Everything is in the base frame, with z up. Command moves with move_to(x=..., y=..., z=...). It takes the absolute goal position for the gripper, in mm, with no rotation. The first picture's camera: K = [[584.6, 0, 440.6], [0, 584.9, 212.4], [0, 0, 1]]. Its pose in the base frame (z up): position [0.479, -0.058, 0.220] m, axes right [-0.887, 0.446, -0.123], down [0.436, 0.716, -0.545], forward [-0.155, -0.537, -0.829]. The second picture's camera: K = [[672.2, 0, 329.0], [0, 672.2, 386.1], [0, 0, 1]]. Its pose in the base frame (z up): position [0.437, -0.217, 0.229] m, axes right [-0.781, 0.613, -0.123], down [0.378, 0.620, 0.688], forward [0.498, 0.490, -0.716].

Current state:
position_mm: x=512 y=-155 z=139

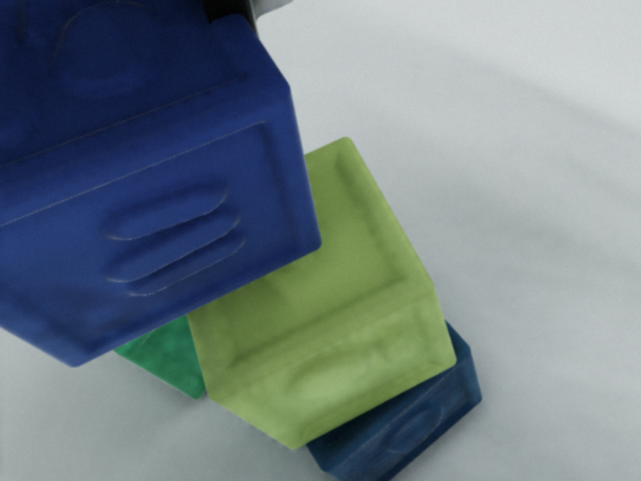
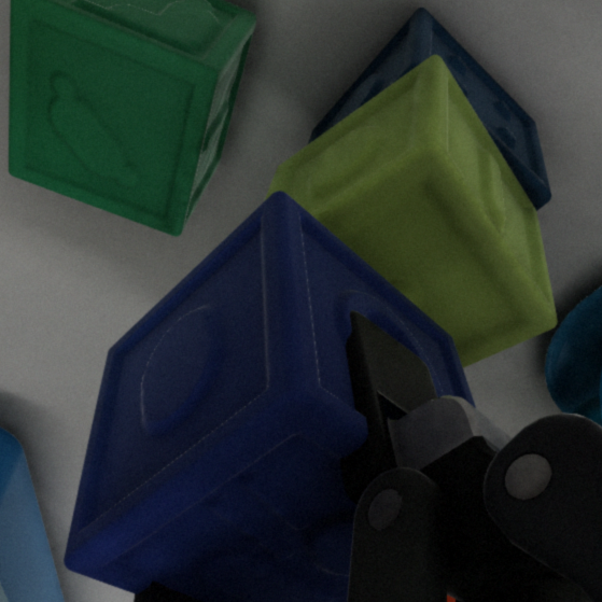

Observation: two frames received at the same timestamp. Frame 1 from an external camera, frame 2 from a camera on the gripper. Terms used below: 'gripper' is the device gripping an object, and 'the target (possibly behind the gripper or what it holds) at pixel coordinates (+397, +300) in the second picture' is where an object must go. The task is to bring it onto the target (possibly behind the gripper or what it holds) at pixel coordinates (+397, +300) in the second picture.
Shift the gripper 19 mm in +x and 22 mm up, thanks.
move_to(x=531, y=-155, z=161)
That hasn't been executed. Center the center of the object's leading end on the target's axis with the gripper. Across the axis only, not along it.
move_to(x=492, y=-142, z=139)
